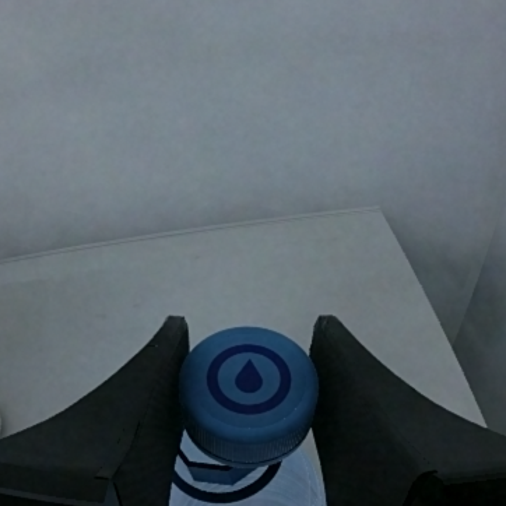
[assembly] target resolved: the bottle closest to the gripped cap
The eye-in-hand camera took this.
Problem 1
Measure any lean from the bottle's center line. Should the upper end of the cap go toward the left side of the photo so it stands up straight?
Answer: Yes

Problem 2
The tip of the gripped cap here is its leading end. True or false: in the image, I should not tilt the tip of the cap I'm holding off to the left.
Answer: True

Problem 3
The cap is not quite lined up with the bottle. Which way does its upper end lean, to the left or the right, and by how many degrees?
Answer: To the right, 6°

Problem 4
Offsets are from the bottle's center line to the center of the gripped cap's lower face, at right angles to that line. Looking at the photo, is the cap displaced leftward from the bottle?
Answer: No

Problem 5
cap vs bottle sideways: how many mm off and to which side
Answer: 8.2 mm, right
